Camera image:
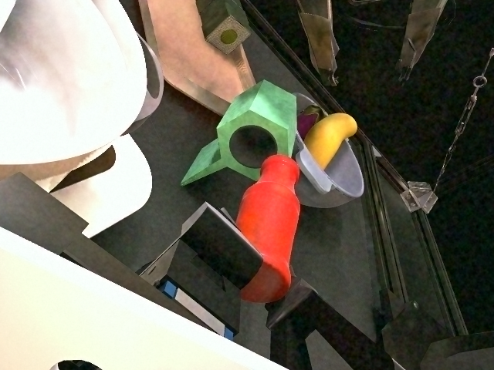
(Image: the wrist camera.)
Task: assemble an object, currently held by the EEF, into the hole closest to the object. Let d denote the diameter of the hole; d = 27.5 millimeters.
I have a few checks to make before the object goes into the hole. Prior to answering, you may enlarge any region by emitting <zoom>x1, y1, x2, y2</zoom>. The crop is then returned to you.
<zoom>220, 90, 440, 310</zoom>
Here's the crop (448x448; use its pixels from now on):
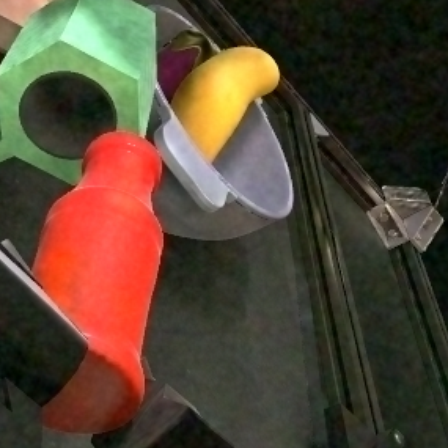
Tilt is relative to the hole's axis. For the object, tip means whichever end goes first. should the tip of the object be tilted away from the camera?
yes
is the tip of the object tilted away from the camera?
no
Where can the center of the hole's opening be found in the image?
(67, 117)
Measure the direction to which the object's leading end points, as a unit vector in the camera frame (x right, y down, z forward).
[0.23, -0.63, 0.74]
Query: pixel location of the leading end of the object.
(123, 161)
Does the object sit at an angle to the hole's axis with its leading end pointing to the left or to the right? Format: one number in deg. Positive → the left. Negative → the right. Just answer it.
-1
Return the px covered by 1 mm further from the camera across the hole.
2.9
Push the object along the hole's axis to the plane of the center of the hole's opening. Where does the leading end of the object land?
(132, 126)
